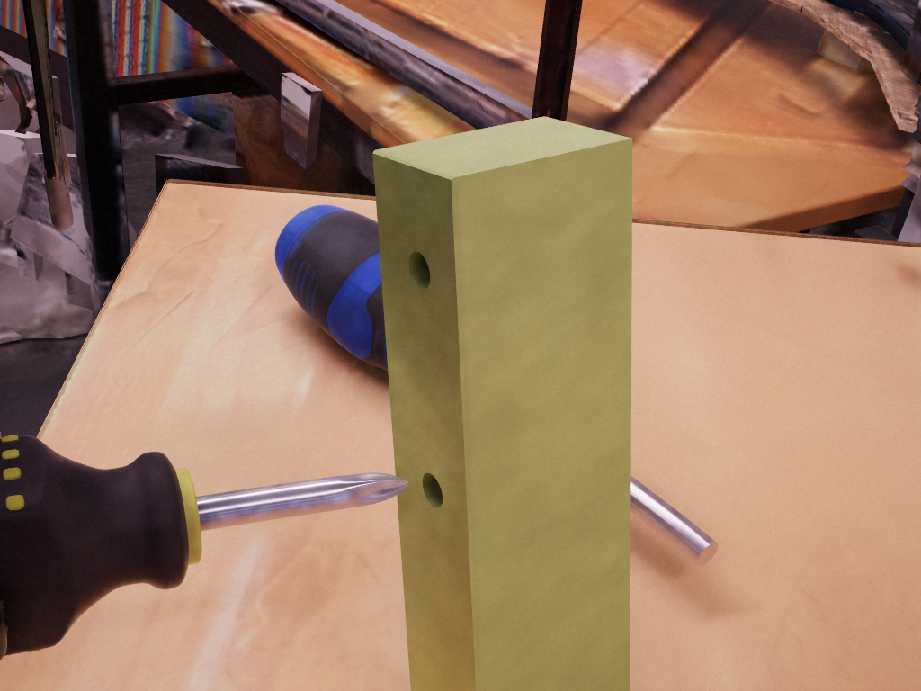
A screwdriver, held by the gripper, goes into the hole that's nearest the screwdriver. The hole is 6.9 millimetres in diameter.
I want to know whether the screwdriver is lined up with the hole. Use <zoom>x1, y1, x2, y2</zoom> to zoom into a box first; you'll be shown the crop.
<zoom>230, 380, 480, 630</zoom>
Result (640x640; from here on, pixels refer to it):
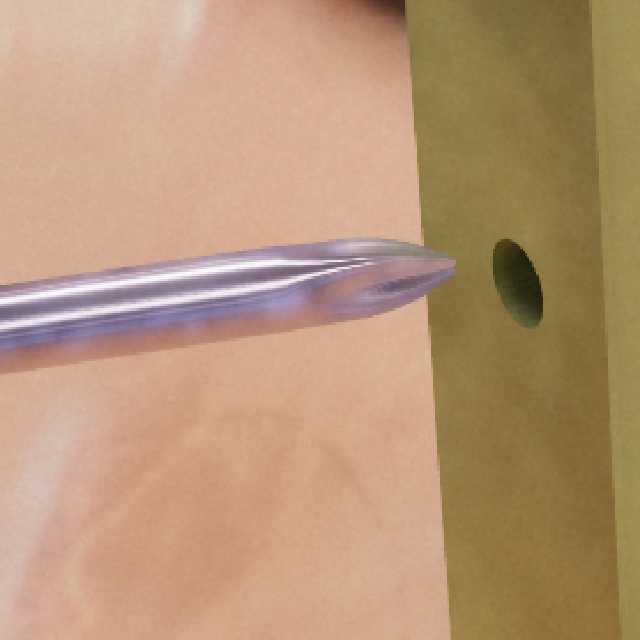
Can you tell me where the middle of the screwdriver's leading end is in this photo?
(452, 264)
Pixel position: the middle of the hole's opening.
(517, 284)
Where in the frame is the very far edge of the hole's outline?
(497, 291)
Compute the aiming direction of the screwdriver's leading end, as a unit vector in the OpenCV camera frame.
[0.94, -0.11, 0.32]
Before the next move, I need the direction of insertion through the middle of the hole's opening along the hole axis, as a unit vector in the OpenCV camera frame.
[0.83, -0.25, 0.51]
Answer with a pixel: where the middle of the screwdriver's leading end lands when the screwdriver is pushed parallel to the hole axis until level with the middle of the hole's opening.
(524, 239)
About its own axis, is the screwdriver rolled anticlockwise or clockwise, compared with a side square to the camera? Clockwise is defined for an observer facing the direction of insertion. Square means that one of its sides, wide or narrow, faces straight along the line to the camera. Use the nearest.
clockwise
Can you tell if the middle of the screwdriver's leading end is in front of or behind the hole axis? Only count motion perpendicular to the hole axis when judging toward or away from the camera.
in front
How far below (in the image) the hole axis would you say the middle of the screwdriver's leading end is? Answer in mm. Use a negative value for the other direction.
-3
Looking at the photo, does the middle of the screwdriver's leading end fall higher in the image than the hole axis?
yes
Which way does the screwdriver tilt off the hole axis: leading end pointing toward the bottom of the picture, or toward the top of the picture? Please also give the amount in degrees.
11° down
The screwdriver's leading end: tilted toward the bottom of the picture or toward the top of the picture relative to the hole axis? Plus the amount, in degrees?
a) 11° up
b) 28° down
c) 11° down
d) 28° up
c
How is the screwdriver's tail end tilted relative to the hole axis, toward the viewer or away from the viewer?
away
